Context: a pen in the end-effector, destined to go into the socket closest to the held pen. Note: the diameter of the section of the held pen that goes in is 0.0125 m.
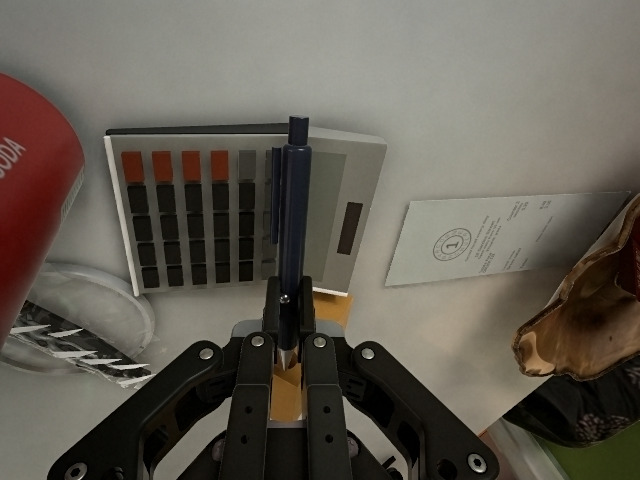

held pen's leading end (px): (285, 369)
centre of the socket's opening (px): (285, 358)
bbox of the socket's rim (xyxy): [272, 348, 297, 369]
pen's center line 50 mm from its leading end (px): (289, 297)
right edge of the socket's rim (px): (297, 359)
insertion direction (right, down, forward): [-0.11, 0.78, 0.61]
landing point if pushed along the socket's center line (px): (285, 370)

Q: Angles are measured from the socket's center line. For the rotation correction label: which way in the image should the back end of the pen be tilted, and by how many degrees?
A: Right, 2°

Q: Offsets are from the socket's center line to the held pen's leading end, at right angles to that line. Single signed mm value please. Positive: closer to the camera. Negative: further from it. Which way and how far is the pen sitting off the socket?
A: 7.9

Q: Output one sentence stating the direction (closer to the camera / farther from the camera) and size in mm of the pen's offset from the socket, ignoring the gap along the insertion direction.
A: The pen is 7.9 mm closer to the camera.

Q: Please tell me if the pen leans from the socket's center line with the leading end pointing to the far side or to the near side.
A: near side

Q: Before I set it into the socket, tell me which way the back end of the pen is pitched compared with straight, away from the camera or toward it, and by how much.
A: Away from the camera by 11°
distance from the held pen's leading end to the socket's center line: 7.9 mm
